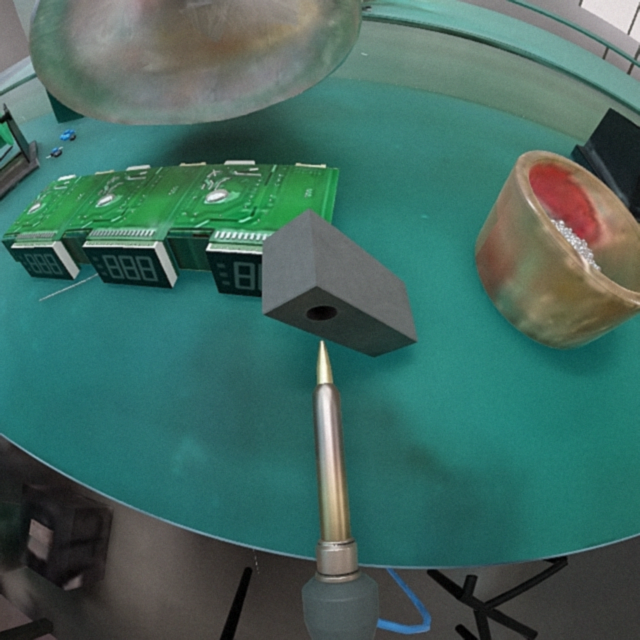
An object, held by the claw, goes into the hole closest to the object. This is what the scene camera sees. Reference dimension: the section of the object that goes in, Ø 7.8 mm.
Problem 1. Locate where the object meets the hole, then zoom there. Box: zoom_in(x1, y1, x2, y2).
zoom_in(250, 290, 390, 430)
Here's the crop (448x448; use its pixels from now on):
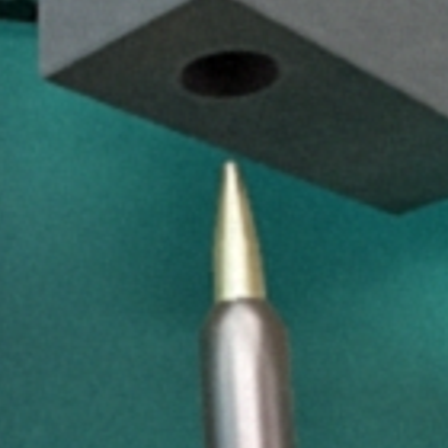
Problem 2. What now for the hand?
Shift the object 1 mm right and 5 mm toward the camera. Then slide it straight in.
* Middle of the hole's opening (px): (229, 75)
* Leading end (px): (230, 160)
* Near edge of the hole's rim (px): (227, 51)
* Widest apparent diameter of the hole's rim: 102 px
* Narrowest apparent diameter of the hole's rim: 47 px
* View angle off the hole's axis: 63°
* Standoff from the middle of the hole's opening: 6 mm
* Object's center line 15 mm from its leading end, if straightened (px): (244, 319)
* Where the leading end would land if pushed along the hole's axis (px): (224, 99)
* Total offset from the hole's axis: 5 mm
